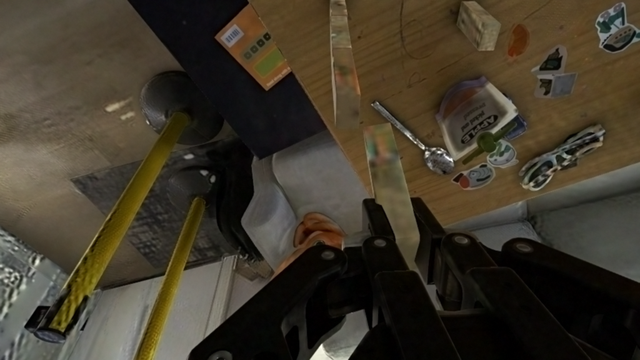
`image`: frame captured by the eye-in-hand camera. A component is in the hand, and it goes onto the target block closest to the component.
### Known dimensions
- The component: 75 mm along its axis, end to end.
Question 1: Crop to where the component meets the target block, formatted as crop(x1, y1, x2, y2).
crop(200, 20, 460, 280)
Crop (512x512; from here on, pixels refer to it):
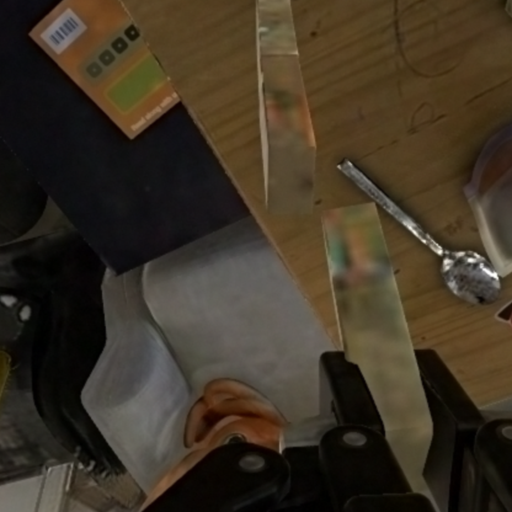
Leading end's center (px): (351,240)
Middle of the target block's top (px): (291,182)
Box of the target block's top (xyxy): [266, 145, 317, 215]
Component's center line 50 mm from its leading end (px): (380,372)
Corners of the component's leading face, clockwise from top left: (320,210), (374,200), (379,268), (329,276)
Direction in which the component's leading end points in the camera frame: [-0.02, -0.70, 0.71]
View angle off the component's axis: 40°
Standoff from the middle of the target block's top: 32.6 mm
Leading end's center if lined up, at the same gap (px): (298,240)
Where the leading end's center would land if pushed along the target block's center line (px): (338,181)
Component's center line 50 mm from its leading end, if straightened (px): (378,363)

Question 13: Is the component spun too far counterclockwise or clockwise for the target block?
Counterclockwise

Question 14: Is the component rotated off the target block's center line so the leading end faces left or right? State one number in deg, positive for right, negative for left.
0

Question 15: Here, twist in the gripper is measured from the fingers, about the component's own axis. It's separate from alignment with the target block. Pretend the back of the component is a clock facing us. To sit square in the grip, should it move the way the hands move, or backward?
It should move the way the hands move, 11°.

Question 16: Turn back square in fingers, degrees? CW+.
+11°

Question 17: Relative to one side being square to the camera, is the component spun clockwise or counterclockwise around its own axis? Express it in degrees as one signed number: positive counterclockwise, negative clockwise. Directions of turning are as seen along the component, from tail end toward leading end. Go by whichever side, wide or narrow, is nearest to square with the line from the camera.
-5

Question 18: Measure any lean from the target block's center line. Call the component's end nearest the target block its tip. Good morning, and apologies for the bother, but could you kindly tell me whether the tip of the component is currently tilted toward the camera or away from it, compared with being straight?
Toward

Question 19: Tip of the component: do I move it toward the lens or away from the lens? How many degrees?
Away from the lens, 4°
